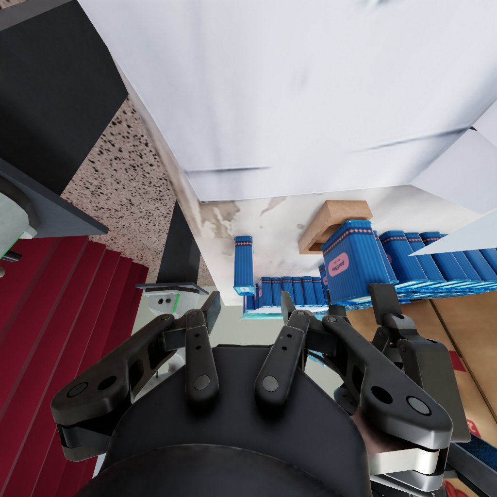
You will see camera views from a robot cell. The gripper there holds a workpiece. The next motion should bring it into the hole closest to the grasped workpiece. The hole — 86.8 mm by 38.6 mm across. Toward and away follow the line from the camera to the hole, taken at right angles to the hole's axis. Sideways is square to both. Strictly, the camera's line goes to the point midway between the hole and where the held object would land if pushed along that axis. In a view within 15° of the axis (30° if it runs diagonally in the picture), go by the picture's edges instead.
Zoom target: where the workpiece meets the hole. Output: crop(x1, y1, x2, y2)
crop(250, 180, 420, 350)
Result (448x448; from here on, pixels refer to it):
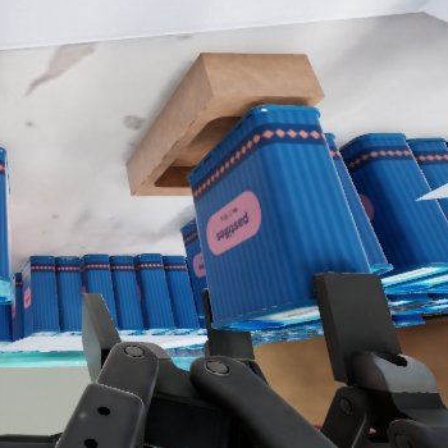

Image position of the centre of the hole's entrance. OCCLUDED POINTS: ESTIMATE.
(208, 157)

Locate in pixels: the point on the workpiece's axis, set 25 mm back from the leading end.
(253, 188)

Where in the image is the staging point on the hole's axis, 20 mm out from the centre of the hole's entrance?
(216, 187)

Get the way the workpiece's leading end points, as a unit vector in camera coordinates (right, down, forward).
[0.05, -0.90, 0.43]

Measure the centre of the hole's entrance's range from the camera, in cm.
28.3 cm

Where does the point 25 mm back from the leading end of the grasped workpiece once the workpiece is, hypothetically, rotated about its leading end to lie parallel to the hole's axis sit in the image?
(256, 188)

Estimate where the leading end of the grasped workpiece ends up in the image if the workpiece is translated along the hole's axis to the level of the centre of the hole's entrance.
(241, 141)

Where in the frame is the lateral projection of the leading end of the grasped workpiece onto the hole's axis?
(210, 163)

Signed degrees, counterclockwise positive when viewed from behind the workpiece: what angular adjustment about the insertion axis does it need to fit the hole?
-2

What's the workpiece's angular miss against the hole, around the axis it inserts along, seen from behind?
2 degrees counterclockwise

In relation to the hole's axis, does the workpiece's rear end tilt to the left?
yes

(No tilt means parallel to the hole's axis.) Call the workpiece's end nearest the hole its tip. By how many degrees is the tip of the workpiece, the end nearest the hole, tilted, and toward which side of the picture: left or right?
3° to the right

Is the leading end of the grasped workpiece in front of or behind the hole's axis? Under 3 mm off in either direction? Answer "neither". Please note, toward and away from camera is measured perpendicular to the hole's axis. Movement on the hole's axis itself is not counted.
in front

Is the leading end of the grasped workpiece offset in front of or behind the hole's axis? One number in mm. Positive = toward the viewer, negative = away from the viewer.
9

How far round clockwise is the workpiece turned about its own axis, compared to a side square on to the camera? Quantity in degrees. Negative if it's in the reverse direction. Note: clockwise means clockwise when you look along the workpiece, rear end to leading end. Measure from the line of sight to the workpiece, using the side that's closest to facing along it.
34

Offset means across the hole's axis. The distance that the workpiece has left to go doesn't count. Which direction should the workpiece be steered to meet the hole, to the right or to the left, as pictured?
It should be steered to the left.

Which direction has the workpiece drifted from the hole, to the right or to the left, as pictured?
It has drifted to the right.
